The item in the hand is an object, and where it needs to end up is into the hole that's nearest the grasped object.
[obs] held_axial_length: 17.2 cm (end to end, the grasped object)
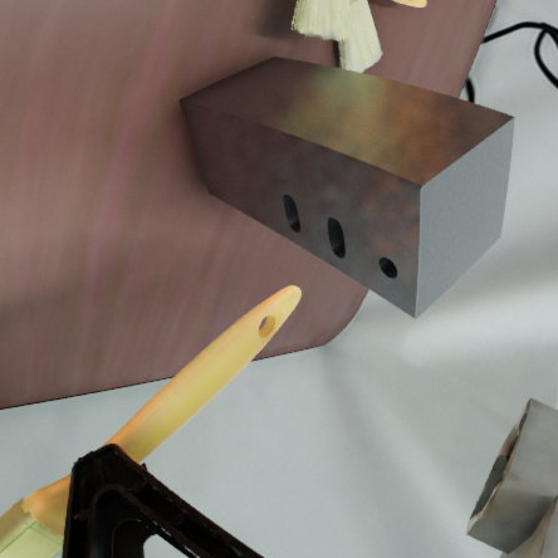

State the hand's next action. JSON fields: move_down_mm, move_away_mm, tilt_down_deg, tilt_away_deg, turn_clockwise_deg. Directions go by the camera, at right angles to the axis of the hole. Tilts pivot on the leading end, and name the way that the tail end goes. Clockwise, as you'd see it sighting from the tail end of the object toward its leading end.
{"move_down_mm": -6.2, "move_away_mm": 0.2, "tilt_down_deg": -7, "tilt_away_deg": 4, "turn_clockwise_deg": 0}
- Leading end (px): (298, 289)
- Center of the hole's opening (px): (336, 238)
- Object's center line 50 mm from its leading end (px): (184, 396)
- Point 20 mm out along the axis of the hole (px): (293, 269)
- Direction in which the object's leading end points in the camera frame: [0.71, -0.63, 0.30]
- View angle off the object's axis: 63°
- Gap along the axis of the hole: 22.8 mm
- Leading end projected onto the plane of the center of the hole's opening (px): (347, 252)
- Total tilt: 8°
